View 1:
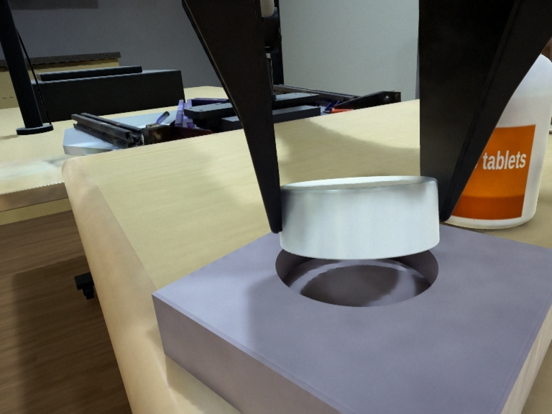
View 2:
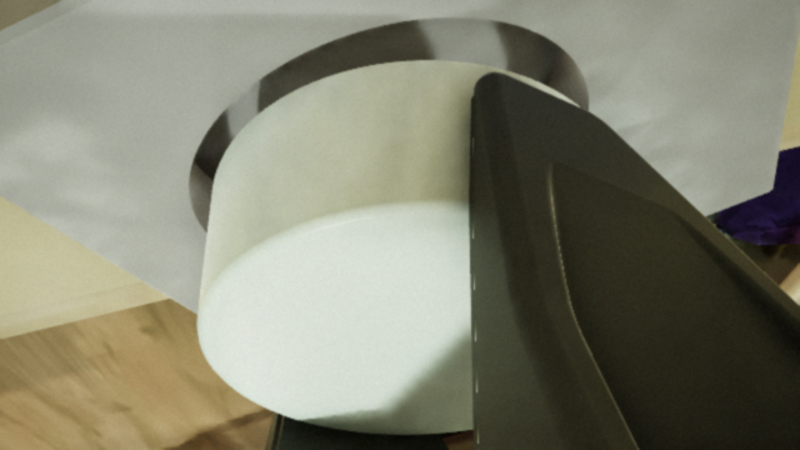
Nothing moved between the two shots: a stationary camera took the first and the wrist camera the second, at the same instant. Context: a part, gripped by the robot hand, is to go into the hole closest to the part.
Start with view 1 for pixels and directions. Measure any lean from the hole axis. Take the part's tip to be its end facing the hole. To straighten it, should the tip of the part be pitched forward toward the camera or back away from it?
The tip should be pitched back away from the camera.

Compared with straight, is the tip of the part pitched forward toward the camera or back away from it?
The tip is pitched forward toward the camera.

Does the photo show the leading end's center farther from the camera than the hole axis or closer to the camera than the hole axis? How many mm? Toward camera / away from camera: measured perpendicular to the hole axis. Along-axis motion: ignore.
0 mm

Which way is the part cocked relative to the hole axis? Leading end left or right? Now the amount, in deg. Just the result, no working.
2 degrees right

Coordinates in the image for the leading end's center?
[356, 240]

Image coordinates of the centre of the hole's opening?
[353, 260]

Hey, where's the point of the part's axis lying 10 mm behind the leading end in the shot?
[355, 206]

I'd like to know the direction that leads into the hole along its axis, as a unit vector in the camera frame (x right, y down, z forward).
[0.07, 0.93, 0.36]

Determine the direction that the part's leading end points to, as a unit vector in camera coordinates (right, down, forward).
[0.07, 0.99, 0.12]

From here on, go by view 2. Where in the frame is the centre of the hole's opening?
[395, 169]

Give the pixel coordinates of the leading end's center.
[416, 211]

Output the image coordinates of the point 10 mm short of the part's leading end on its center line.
[420, 287]

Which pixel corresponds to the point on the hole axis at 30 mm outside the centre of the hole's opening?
[472, 415]

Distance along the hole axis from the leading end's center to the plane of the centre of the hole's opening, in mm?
7 mm

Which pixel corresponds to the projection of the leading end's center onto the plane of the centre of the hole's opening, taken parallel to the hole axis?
[401, 165]

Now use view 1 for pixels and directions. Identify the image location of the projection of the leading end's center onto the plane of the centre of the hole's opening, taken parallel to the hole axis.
[356, 260]

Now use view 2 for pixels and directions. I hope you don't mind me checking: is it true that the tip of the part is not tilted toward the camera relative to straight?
Yes

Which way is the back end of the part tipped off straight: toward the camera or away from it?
The back end is tipped toward the camera.
